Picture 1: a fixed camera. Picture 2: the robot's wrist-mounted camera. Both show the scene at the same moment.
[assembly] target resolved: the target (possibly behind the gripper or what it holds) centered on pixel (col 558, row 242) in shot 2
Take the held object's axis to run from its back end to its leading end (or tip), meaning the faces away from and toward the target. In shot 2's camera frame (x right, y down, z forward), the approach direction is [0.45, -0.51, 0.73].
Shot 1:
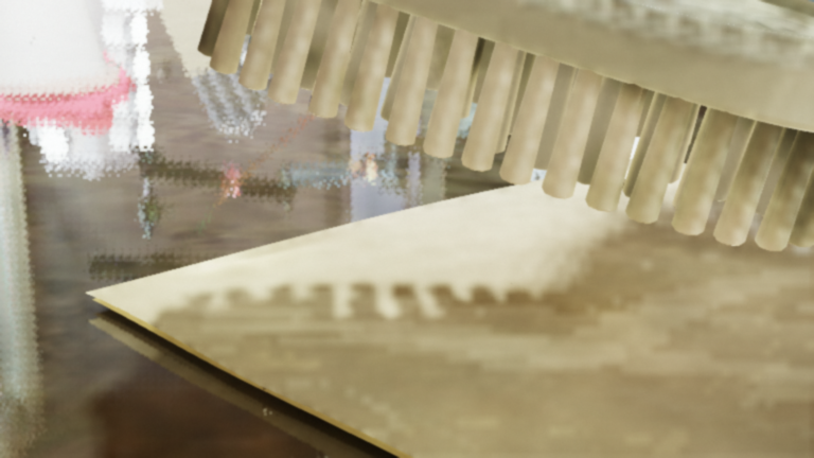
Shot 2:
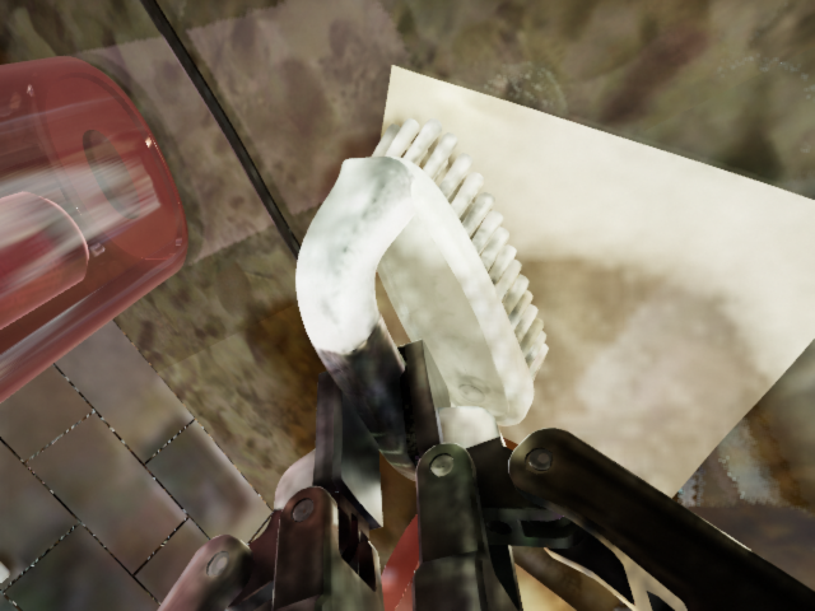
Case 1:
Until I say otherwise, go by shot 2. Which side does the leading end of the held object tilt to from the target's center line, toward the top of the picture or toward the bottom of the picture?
up
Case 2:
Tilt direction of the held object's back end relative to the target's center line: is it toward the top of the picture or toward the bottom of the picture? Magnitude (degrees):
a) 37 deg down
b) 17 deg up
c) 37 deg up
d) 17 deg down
d
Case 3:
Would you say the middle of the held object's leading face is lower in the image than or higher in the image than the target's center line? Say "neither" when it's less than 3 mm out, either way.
neither
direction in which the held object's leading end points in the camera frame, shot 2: [0.51, -0.70, 0.50]
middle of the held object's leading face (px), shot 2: (472, 259)
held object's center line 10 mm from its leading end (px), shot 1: (513, 72)
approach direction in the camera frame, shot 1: [-0.01, 0.96, 0.28]
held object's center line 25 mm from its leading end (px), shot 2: (436, 312)
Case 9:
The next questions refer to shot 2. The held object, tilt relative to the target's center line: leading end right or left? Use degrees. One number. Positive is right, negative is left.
5
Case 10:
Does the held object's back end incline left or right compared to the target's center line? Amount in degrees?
5 deg left
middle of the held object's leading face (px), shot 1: (499, 128)
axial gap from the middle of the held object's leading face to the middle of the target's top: 25.1 mm
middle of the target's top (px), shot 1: (560, 245)
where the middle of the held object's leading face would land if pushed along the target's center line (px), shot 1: (494, 276)
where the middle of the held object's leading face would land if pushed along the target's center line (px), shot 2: (497, 228)
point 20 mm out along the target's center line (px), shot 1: (565, 138)
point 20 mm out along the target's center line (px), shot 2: (543, 268)
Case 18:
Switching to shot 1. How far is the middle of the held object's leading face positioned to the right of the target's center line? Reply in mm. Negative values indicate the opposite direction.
-11.3
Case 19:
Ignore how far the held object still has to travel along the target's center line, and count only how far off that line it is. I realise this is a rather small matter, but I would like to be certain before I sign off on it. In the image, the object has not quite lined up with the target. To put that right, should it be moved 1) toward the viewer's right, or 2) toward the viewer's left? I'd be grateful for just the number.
1
